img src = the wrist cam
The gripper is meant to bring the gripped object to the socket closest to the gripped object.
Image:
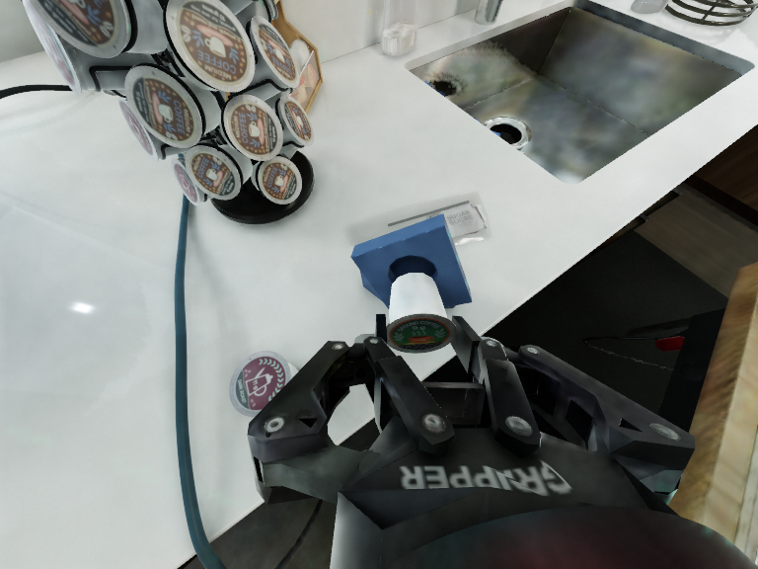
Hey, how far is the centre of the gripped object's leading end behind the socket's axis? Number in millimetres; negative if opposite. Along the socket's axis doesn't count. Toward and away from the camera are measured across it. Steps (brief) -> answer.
Leading end at [413, 288], socket at [412, 274]
Gap along the axis ≈ 3.0 mm
Pushed straight in, it lands at [413, 285]
Its miss has a component of 10.4 px away from the viewer
Scale that way ≈ 0.87 px/mm
Offset = 10.4 / 0.87 = 12.0 mm
=> 12.0

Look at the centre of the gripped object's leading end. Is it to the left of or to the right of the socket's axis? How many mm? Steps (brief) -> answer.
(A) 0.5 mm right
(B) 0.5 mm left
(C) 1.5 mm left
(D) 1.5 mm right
Leading end at [413, 288], socket at [412, 274]
Gap along the axis ≈ 3.0 mm
Pushed straight in, it lands at [413, 285]
Its miss has a component of 1.9 px to the right
Scale that way ≈ 1.23 px/mm
Offset = 1.9 / 1.23 = 1.5 mm
=> D
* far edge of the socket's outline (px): [411, 291]
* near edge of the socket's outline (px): [413, 255]
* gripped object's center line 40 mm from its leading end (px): [418, 328]
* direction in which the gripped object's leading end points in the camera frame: [0.01, -0.72, 0.70]
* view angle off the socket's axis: 43°
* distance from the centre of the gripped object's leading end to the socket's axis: 12.1 mm
